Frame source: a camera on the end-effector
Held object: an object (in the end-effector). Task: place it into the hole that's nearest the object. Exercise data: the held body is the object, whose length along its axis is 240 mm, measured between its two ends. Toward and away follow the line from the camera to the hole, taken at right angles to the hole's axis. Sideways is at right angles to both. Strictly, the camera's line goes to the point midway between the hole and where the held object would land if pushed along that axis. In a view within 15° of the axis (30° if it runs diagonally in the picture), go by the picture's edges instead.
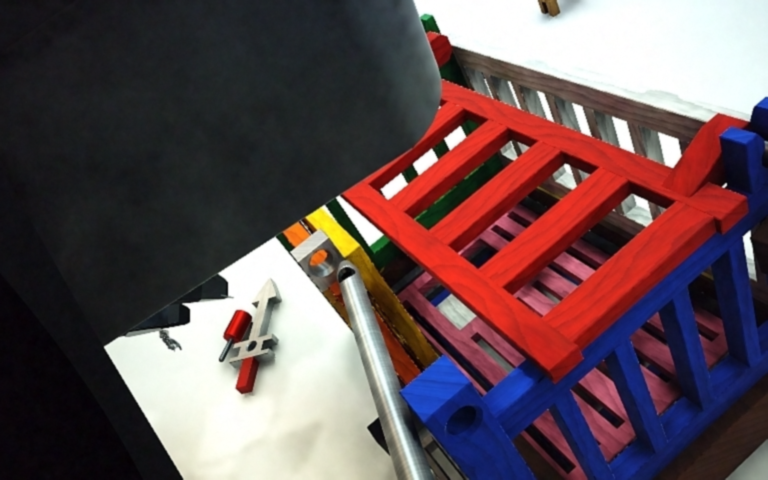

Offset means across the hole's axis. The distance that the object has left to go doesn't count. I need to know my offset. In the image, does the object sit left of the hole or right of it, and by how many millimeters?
Right of it, 5.0 mm

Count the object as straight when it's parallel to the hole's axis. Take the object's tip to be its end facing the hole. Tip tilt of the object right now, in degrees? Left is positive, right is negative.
-13.7°

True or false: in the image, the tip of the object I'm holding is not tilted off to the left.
True

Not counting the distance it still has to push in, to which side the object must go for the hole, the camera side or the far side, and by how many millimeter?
To the camera side, 3.9 mm.

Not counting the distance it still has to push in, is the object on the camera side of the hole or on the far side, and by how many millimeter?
On the far side, 3.9 mm.
